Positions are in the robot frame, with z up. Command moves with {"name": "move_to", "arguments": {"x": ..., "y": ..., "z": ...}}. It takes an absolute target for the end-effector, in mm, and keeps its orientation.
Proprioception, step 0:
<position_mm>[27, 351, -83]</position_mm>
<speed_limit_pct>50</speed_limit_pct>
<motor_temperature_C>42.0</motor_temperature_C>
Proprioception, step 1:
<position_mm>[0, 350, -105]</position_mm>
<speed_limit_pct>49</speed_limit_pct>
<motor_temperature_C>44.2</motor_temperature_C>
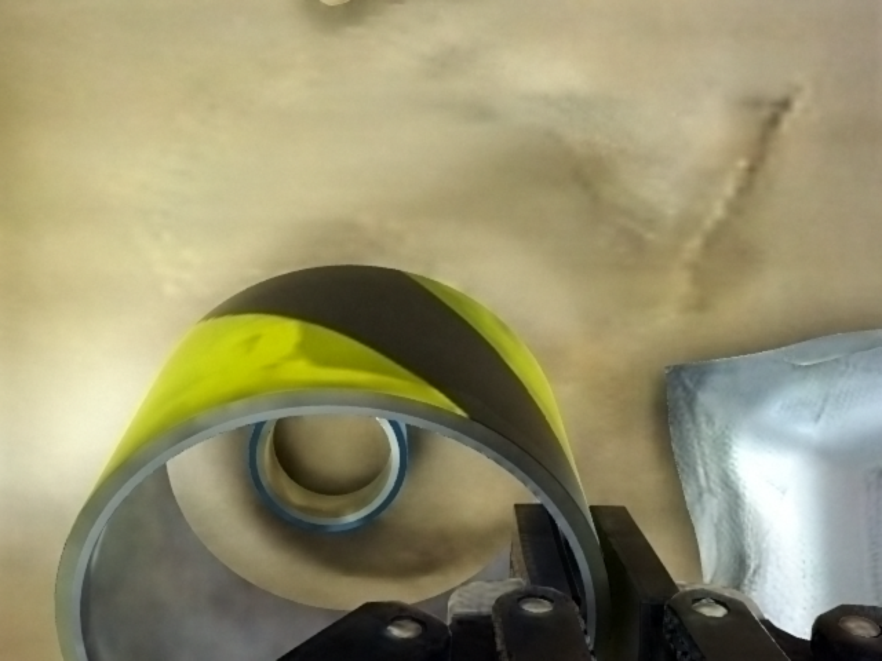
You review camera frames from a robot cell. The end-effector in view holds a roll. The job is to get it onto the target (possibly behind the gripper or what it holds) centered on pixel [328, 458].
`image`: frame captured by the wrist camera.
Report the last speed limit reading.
49%
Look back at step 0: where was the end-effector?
[27, 351, -83]
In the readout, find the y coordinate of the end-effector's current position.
350 mm
